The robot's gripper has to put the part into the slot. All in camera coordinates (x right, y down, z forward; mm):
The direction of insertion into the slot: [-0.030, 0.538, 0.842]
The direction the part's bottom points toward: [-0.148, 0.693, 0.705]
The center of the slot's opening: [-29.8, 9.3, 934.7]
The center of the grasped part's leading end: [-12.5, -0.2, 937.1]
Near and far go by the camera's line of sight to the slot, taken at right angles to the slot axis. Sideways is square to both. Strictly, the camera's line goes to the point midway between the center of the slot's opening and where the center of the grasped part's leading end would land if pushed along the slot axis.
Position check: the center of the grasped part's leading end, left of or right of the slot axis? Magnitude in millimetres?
17.1 mm right
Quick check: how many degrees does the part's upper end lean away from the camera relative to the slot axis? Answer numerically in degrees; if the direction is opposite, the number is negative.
12
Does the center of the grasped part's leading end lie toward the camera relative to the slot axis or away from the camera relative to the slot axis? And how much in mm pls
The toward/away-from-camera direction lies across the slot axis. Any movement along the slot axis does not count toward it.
9.4 mm away
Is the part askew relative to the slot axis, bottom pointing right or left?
Left
